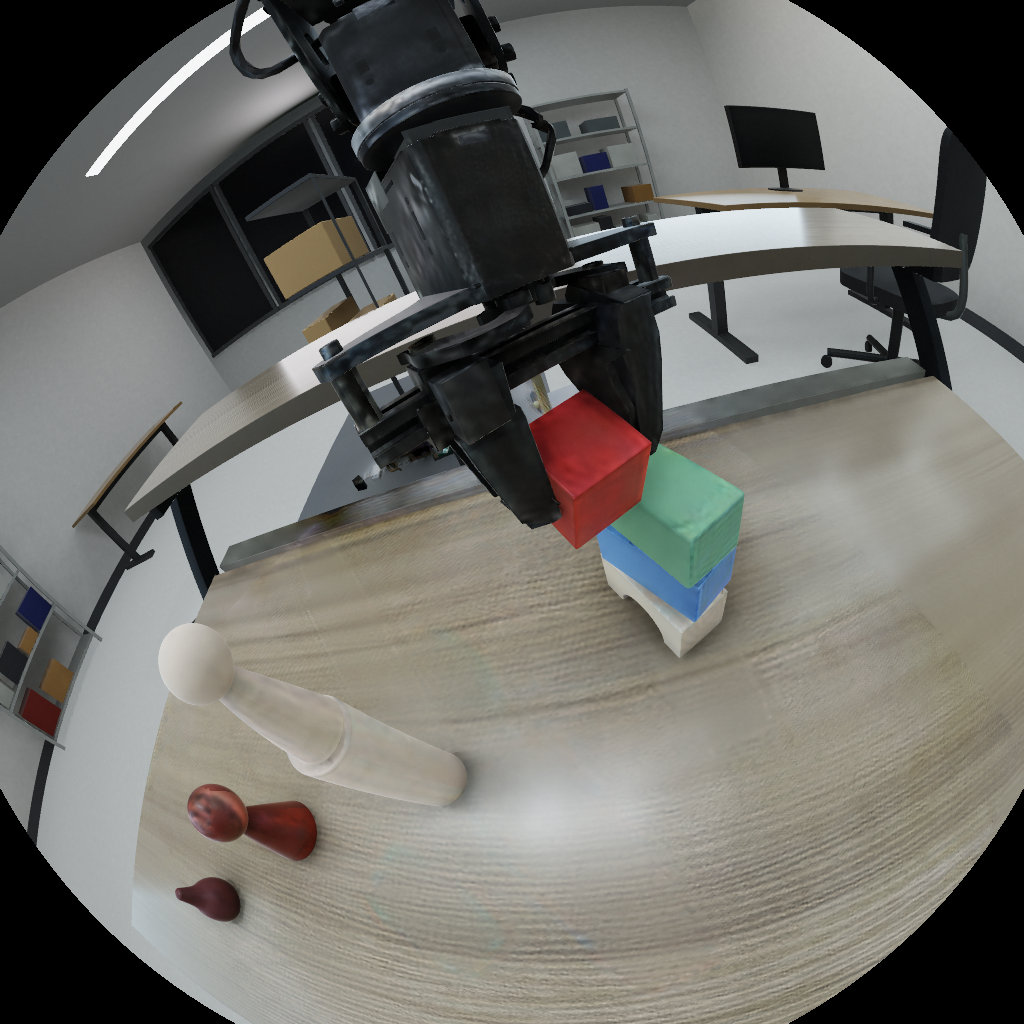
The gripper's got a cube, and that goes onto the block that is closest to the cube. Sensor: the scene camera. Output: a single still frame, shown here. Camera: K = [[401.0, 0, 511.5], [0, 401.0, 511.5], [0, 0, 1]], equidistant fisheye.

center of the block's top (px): (658, 475)
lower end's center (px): (582, 495)
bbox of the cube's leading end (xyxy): [521, 448, 644, 552]
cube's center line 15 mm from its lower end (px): (582, 469)
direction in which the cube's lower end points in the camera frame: [0.16, 0.52, 0.84]
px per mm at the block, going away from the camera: 1.9
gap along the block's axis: 6.2 mm
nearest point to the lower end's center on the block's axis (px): (657, 462)
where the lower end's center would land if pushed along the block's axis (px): (586, 508)

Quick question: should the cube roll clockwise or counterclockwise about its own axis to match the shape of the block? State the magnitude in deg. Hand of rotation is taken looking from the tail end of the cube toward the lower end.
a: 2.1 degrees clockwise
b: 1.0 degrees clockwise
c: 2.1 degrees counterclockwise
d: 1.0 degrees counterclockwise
a

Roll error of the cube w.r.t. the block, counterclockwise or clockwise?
counterclockwise

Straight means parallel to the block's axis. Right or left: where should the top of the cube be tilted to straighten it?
left

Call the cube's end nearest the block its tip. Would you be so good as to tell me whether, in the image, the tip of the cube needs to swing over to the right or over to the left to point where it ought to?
It needs to swing 9.8° over to the right.

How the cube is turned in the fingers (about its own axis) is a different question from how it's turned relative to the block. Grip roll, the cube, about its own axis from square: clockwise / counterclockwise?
counterclockwise

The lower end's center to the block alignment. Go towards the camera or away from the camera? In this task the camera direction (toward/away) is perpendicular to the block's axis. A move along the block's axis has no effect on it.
away

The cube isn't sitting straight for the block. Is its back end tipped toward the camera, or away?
Toward

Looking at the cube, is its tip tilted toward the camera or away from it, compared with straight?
away

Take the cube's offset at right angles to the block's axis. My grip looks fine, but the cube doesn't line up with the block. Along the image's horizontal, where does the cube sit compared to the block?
To the left of it.

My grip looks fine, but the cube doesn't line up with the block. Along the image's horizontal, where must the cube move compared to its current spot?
To the right of it.
